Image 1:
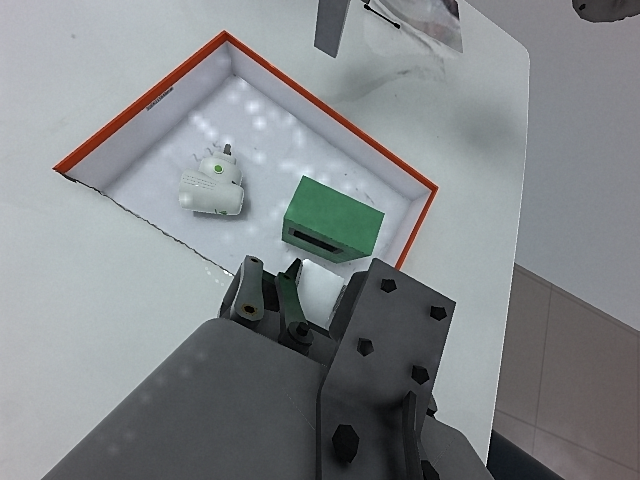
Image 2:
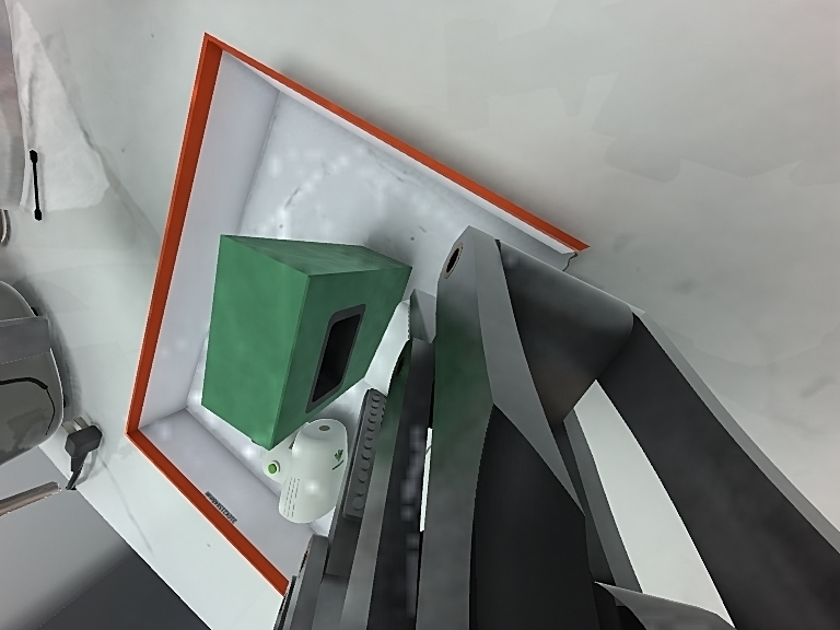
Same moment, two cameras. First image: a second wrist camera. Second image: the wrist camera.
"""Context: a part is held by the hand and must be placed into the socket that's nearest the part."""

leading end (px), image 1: (323, 269)
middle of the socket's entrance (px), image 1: (314, 241)
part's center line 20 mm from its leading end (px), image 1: (314, 289)
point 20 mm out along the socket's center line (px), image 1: (306, 261)
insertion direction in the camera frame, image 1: [0.36, -0.90, 0.25]
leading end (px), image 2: (390, 337)
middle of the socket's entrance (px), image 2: (337, 357)
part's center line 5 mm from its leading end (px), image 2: (399, 343)
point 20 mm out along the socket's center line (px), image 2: (372, 376)
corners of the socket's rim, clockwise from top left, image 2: (332, 323), (361, 312), (340, 383), (310, 404)
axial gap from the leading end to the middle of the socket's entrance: 19.8 mm
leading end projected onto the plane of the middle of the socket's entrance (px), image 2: (354, 319)
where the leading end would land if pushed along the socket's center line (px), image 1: (331, 250)

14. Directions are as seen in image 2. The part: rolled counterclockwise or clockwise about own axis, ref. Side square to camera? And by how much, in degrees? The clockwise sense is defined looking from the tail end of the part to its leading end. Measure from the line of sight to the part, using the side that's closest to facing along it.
counterclockwise, 26°

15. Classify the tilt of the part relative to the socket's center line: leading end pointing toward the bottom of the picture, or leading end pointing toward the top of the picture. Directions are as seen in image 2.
up

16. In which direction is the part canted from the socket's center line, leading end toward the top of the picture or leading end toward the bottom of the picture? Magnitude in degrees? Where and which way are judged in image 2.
up, 6°

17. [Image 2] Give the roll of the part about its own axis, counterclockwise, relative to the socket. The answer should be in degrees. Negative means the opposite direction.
-1

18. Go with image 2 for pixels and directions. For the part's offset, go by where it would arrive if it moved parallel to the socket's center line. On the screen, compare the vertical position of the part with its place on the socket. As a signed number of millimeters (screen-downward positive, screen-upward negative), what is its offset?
-19.1 mm

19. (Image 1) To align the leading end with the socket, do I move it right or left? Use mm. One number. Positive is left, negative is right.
17.3
